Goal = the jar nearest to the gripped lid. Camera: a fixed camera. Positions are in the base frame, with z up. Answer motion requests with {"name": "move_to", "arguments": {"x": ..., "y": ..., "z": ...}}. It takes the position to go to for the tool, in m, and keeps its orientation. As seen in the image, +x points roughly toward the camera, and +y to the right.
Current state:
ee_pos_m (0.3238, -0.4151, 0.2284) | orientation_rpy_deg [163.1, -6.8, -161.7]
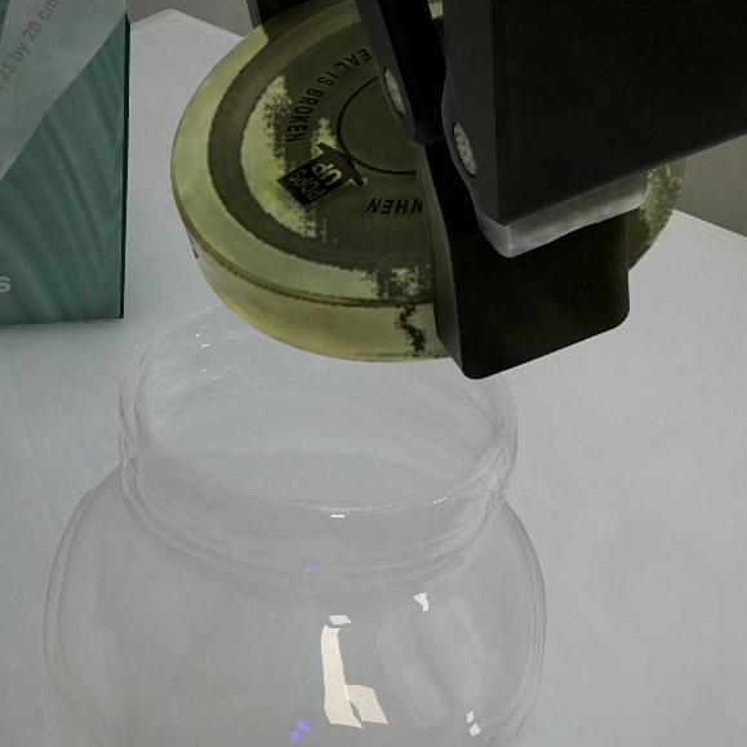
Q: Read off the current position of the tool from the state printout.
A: (0.3238, -0.4151, 0.2284)
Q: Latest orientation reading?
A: [163.1, -6.8, -161.7]
